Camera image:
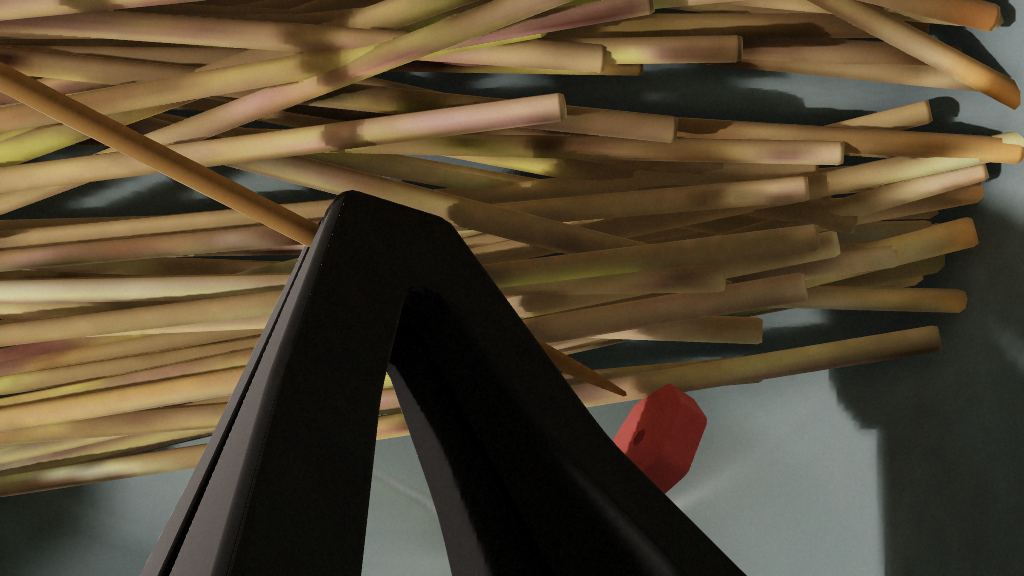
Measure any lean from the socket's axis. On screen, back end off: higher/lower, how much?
Lower, 6°
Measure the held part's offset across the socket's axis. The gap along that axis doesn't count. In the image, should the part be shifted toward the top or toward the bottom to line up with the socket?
Toward the bottom
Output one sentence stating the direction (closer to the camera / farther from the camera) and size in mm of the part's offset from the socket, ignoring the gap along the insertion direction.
The part is 3.1 mm farther from the camera.
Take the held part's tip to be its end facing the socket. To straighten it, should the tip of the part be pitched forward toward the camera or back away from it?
The tip should be pitched forward toward the camera.
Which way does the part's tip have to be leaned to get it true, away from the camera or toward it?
Toward
